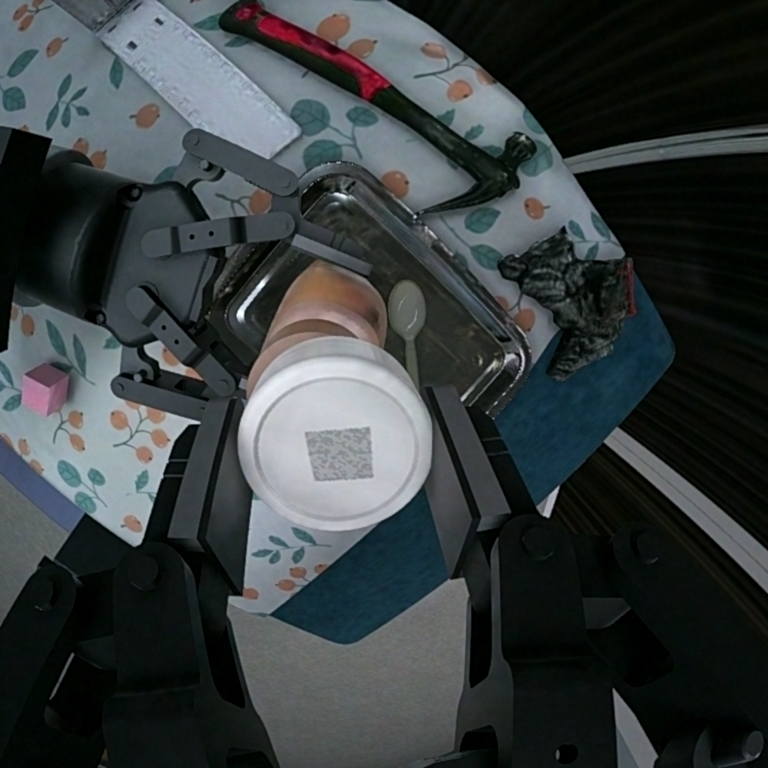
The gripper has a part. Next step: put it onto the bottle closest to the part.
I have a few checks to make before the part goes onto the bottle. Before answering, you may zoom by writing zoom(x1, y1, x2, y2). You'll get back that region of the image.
zoom(200, 210, 530, 540)
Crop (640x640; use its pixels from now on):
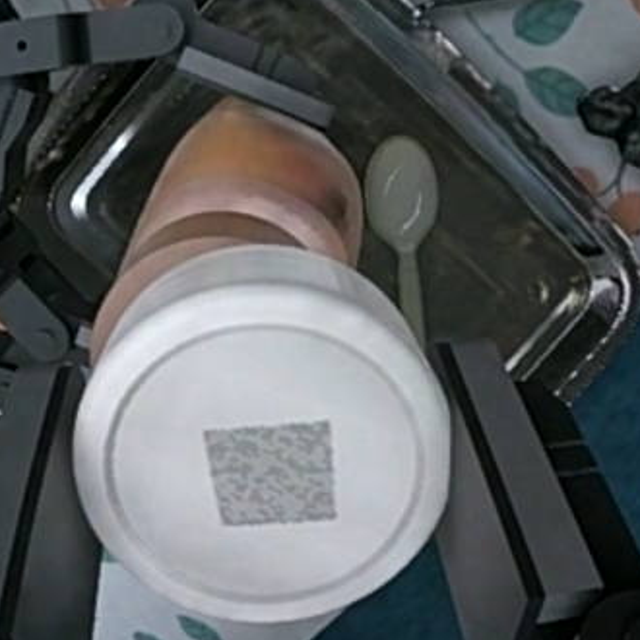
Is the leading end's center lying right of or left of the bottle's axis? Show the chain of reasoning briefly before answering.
Leading end at [262, 406], bottle at [219, 366]
Gap along the axis ≈ 12.7 mm
Pushed straight on, it lands at [260, 367]
Its miss has a component of 41.1 px right
Scale that way ≈ 7.14 px/mm
Offset = 41.1 / 7.14 = 5.8 mm
So: right
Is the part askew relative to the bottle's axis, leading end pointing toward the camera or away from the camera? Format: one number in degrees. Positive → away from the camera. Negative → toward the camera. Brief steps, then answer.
Leading end at [262, 406]
10 mm back along its center line: [263, 443]
If it were straight, that would be at [263, 445]
The difference has a component of 1.6 px toward the camera
At about 7.79 px/mm, that's 1.6 / 7.79 = 0.2 mm
Its tail end leans asin(0.2 / 10) = 1° that way, so its leading end points away from the camera
So: 1
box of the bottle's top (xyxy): [90, 238, 349, 479]
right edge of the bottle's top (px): [351, 369]
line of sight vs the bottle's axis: 23°
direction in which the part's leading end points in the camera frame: [-0.13, -0.33, 0.94]
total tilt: 1°
